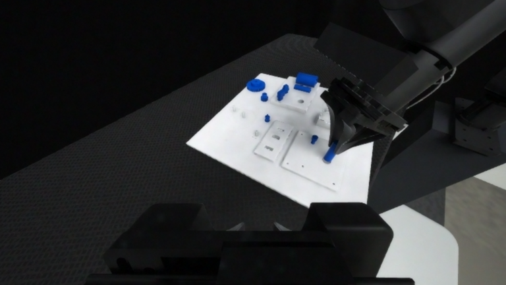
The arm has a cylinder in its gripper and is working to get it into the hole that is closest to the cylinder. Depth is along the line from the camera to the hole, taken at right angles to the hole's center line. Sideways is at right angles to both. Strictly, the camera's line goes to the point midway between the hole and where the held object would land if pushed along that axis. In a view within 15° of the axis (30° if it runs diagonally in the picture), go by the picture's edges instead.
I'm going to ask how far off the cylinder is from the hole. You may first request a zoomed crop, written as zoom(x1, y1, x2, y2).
zoom(280, 100, 380, 200)
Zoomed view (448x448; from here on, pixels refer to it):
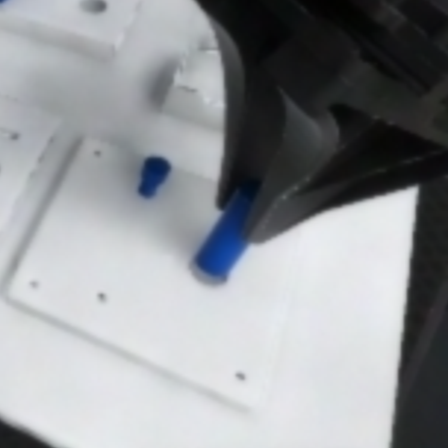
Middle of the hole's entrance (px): (208, 269)
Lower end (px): (212, 262)
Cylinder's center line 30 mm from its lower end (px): (240, 222)
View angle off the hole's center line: 38.8 degrees
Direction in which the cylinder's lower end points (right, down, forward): [0.00, 0.64, 0.77]
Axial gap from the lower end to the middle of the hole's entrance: 5.0 mm
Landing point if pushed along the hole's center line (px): (209, 268)
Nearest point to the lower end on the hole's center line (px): (212, 263)
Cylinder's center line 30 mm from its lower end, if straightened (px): (237, 223)
